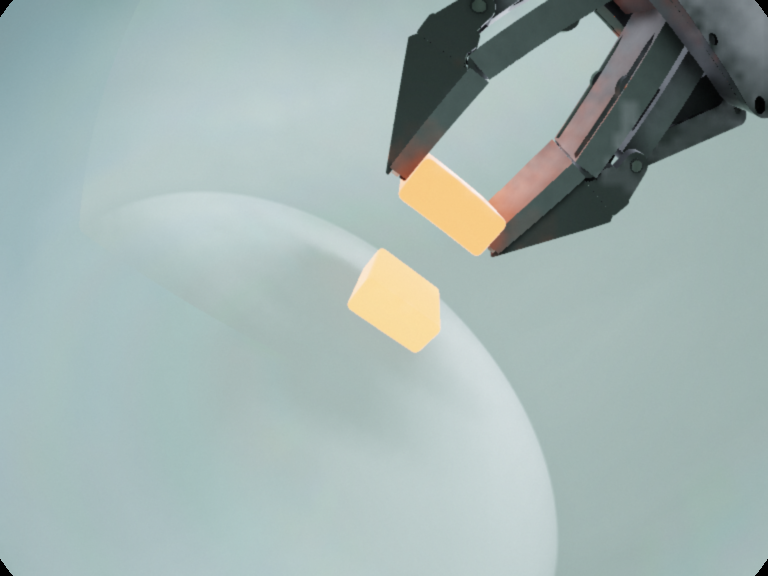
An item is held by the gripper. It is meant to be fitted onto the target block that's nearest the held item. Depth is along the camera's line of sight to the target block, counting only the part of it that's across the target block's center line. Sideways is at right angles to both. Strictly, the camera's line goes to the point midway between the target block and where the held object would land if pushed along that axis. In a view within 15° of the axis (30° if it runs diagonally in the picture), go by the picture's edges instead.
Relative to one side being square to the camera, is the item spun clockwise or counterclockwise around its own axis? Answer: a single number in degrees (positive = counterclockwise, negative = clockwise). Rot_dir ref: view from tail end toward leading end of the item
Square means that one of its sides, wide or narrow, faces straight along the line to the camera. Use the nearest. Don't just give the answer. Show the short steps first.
Across its leading end, its midline runs from (397, 186) to (469, 241)
Square to the camera, that would run from (398, 185) to (470, 245)
So it's rolled about 14° counterclockwise
So: 14
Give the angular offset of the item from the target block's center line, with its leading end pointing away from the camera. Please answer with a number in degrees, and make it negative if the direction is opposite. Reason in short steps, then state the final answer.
If it were straight, the item would be seen about 79° from end-on
It's seen about 80° from end-on
Its tail end leans 80 - 79 = 1° away from the camera, so its leading end points towards the camera
So: -1
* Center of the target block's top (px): (409, 284)
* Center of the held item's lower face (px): (434, 214)
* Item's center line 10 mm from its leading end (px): (454, 191)
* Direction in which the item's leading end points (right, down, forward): [-0.59, 0.69, 0.43]
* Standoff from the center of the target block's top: 25.9 mm
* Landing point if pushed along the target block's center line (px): (388, 269)
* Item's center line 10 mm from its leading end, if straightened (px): (454, 192)
